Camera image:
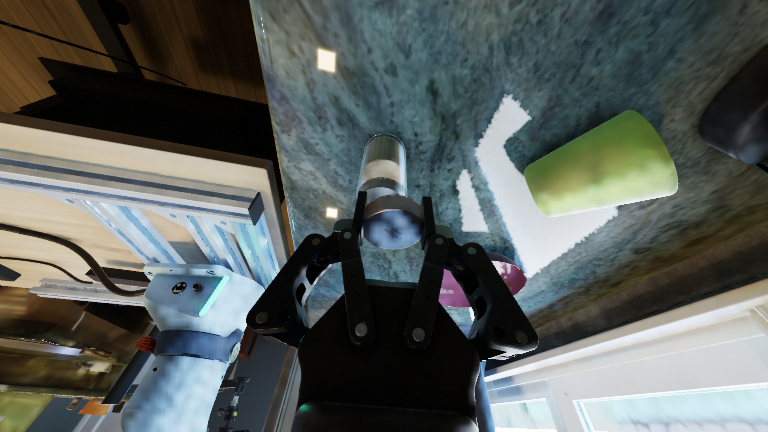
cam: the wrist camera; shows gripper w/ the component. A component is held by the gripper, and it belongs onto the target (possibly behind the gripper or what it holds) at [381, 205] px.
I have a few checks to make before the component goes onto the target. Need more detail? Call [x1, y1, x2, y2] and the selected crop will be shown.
[310, 140, 430, 260]
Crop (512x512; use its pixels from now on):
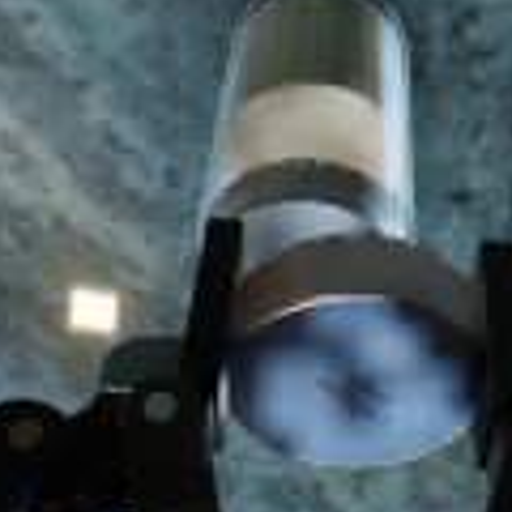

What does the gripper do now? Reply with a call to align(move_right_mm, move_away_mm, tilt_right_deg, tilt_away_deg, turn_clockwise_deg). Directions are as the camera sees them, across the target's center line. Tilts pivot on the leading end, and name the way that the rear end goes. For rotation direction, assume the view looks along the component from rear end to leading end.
align(-9.8, 6.5, 0, 1, 0)
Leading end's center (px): (353, 328)
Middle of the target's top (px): (303, 277)
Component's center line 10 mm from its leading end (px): (352, 370)
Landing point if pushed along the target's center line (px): (355, 255)
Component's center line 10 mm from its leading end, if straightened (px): (352, 371)
